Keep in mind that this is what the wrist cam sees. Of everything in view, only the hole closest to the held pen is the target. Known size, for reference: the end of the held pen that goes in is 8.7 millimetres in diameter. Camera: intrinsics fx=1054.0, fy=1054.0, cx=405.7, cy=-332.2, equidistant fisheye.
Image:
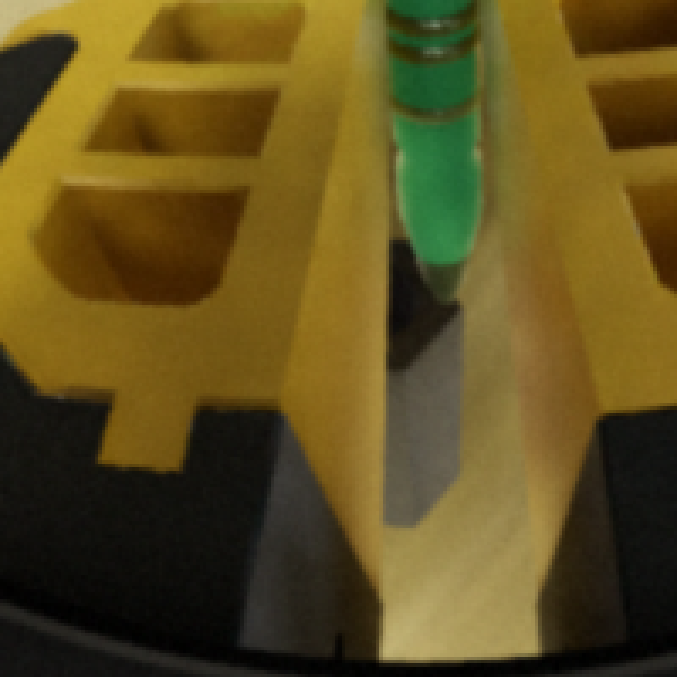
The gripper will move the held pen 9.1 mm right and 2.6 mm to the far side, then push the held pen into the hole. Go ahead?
Not yet. That move goes the wrong way. Tilt the held pen's tail end 10° to the near side, pivoting on its leading end. Shift the held pen 9.1 mm left and 2.6 mm to the far side. Then guide it straight in.
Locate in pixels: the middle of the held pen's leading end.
(446, 299)
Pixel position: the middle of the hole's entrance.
(365, 300)
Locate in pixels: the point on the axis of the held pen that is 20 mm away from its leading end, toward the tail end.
(438, 169)
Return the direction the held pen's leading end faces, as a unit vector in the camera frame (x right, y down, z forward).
[0.06, 0.98, 0.21]
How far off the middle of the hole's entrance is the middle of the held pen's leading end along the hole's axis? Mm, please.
3.2 mm
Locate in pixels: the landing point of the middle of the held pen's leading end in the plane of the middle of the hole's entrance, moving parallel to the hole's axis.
(446, 314)
